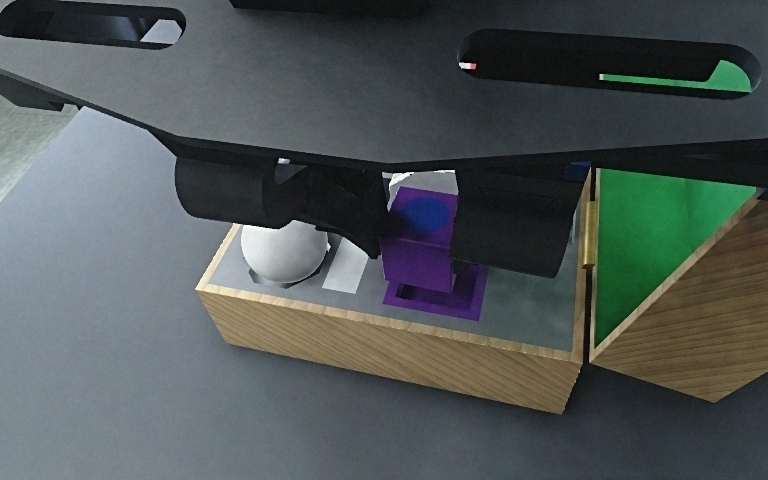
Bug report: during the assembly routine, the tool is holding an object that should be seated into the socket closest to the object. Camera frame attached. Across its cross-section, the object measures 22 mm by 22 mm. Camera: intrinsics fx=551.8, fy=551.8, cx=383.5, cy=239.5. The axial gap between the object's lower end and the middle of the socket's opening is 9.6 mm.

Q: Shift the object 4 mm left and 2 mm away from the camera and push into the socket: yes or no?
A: No. That move goes the wrong way. Move the object 4 mm right and 2 mm away from the camera. Then slide it straight in.
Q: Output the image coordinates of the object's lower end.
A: [425, 261]
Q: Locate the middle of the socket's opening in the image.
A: [439, 274]
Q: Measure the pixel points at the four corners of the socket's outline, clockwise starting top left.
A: [412, 240], [482, 252], [469, 311], [393, 296]
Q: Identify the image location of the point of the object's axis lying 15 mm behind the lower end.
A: [424, 230]
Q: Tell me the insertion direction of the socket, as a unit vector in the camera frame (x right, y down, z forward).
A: [0.08, 0.65, 0.76]
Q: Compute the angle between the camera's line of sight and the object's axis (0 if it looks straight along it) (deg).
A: 39
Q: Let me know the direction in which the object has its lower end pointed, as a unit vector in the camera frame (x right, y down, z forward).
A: [0.08, 0.65, 0.75]
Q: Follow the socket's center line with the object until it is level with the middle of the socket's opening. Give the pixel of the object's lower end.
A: [426, 278]
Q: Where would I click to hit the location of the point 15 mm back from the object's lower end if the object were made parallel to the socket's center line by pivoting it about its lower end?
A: [424, 230]
